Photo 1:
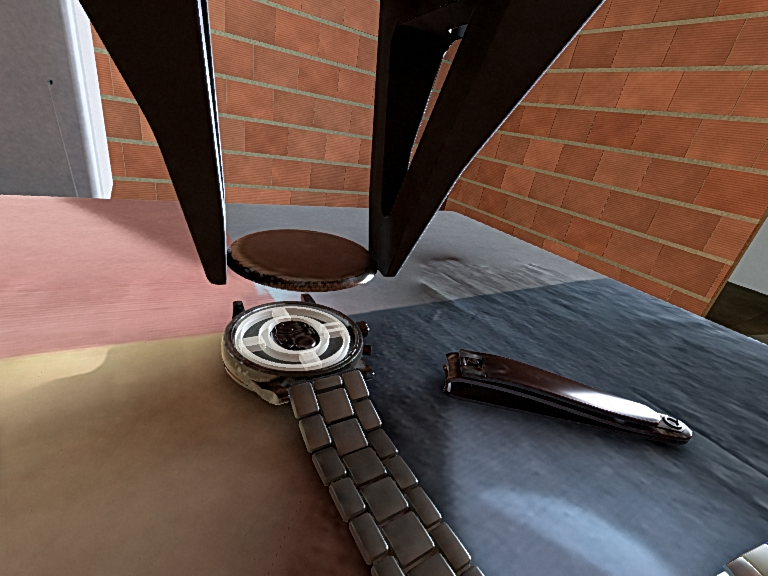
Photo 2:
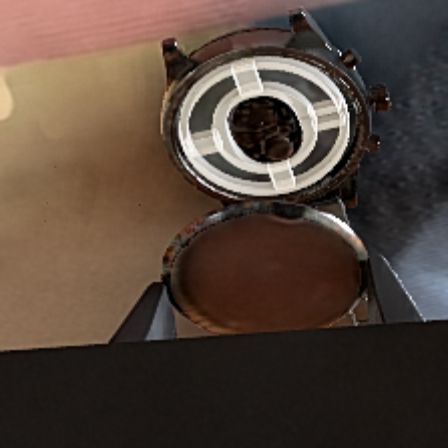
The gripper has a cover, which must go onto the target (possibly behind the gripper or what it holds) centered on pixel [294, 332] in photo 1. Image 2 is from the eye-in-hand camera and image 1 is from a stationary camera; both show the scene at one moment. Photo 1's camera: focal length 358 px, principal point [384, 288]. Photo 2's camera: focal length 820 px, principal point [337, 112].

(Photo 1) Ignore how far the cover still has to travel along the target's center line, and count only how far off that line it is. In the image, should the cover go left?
Yes
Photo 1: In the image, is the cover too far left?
No
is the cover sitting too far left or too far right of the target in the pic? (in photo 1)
too far right
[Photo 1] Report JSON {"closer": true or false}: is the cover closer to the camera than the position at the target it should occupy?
{"closer": true}
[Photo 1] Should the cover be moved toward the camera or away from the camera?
away from the camera
